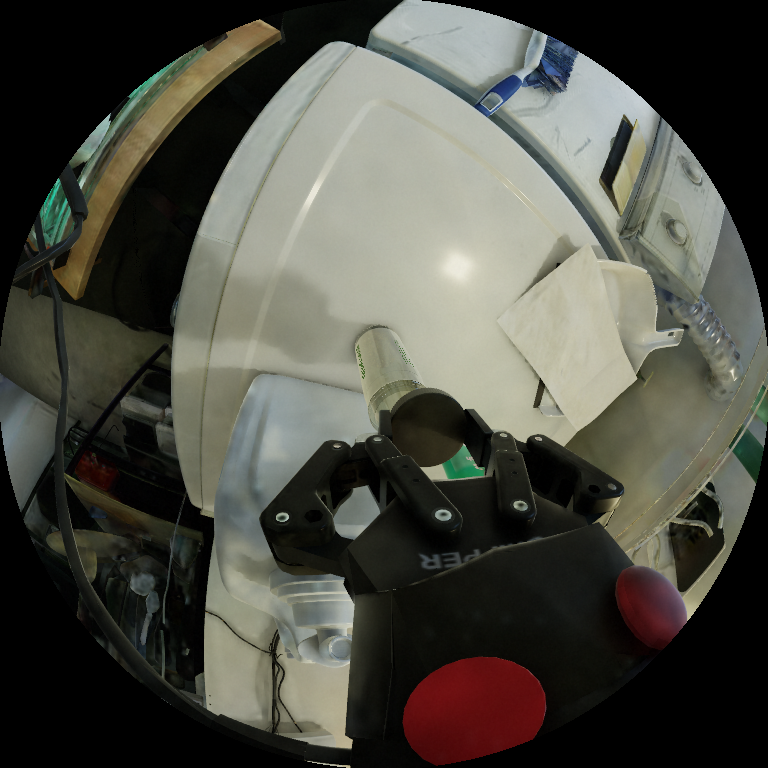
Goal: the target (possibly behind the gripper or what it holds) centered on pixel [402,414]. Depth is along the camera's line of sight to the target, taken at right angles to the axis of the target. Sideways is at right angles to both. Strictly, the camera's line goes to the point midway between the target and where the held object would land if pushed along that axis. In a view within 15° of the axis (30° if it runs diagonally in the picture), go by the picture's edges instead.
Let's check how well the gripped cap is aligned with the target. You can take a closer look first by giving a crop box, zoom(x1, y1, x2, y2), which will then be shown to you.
zoom(310, 320, 500, 510)
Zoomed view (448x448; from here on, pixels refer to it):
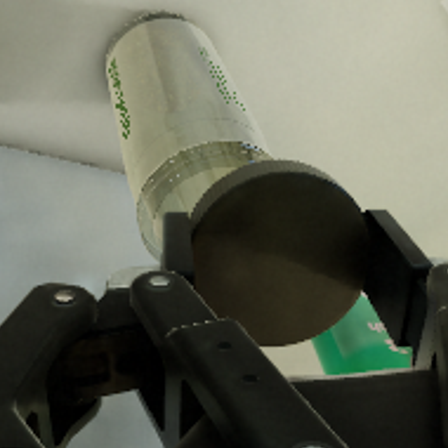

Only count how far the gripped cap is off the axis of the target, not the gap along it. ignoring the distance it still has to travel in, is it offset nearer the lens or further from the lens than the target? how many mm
further from the lens, 5 mm

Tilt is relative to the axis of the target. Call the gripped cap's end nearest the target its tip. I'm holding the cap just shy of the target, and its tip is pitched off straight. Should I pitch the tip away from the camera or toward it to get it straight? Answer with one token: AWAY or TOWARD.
TOWARD

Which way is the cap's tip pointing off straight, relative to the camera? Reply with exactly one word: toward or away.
away

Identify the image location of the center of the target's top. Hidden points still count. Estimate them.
(219, 222)

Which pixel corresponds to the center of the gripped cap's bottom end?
(272, 247)

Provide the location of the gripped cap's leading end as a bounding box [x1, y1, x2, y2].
[181, 158, 359, 327]

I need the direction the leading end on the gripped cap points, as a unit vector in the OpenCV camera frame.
[-0.04, -0.22, 0.97]

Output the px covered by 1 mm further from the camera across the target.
2.5

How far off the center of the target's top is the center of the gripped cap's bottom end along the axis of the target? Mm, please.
13 mm

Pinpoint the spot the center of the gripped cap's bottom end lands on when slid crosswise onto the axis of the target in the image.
(229, 252)

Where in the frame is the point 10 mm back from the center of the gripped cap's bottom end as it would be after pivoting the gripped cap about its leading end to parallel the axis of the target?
(283, 272)

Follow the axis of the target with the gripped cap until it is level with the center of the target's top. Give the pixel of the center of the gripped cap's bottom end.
(260, 218)
